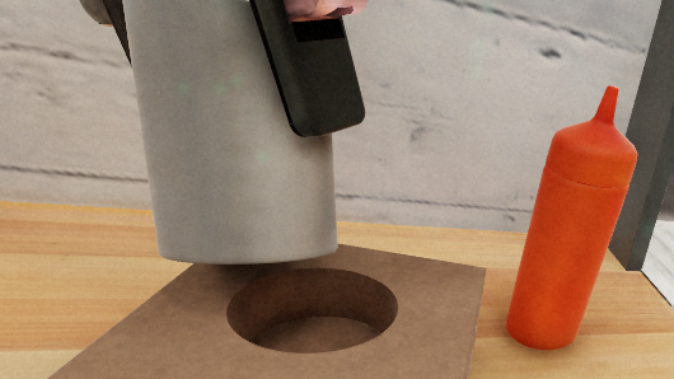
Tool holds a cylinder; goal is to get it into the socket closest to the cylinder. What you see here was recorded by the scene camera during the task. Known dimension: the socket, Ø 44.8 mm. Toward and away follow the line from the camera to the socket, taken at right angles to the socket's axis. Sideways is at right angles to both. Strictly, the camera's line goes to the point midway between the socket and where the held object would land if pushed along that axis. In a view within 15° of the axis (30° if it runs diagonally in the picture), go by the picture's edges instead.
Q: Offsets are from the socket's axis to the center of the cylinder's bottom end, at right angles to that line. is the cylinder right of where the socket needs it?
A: no
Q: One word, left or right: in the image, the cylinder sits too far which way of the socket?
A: left
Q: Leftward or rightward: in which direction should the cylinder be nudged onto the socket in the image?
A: Rightward
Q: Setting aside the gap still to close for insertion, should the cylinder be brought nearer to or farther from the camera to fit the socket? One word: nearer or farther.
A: nearer
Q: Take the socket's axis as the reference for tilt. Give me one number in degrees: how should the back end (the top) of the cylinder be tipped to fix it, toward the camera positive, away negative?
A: +19°
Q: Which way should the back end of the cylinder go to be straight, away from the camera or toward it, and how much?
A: Toward the camera, 19 degrees.
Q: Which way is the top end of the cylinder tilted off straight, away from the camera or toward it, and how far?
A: Away from the camera, 19 degrees
